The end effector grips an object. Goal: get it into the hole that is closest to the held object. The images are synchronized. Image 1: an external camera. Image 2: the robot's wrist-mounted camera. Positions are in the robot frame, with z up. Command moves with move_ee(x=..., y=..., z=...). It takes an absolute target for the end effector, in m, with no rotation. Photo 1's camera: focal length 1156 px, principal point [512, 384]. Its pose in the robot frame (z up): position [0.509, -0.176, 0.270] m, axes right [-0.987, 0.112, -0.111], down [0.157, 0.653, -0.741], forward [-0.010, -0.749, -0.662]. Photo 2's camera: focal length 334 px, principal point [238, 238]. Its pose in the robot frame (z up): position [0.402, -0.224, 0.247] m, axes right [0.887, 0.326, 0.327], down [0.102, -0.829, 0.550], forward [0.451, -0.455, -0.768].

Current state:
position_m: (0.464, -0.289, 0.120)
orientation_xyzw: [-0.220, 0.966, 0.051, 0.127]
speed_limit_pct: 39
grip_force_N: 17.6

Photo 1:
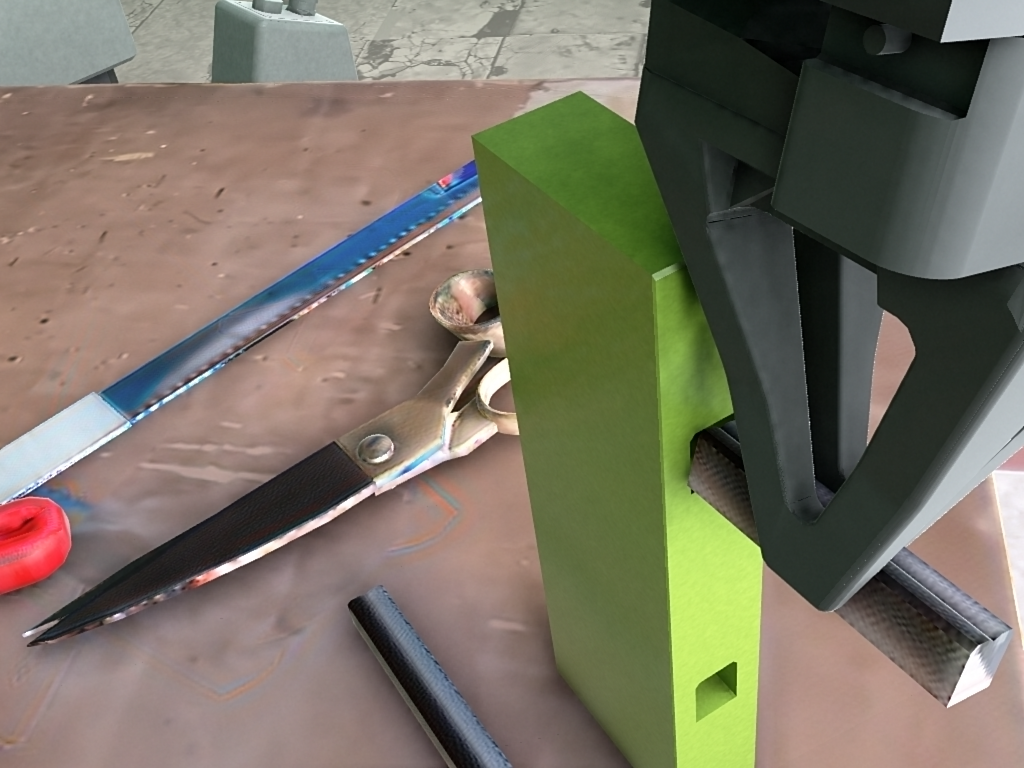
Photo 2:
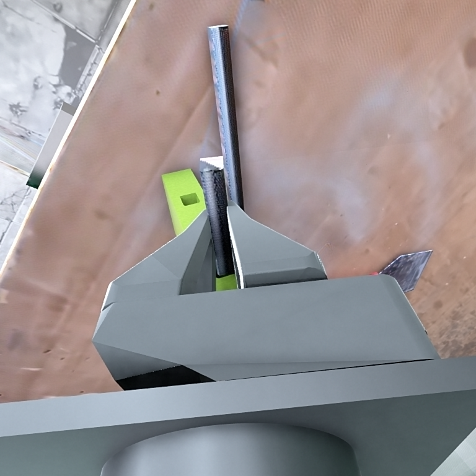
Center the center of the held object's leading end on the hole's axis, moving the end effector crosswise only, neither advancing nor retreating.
move_ee(x=0.463, y=-0.290, z=0.118)
